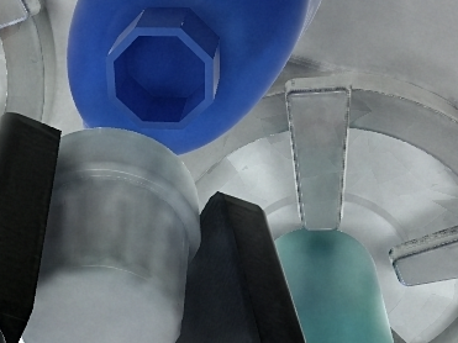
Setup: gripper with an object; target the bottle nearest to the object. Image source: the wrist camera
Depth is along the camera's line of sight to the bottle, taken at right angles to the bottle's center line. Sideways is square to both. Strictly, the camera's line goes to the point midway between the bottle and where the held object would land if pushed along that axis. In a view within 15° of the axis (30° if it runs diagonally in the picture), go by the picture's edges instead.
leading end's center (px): (107, 203)
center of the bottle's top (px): (158, 79)
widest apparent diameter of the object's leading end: 181 px
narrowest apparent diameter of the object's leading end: 144 px
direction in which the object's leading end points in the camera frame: [0.04, -0.61, 0.79]
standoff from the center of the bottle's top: 36 mm
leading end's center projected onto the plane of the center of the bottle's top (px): (152, 101)

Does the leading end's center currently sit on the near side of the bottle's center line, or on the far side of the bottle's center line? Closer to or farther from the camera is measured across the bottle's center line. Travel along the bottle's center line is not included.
far side

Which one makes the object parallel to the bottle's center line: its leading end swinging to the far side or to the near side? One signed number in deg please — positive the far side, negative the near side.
3

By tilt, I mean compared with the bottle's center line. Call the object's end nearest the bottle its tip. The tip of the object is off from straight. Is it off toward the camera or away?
toward
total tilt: 12 deg
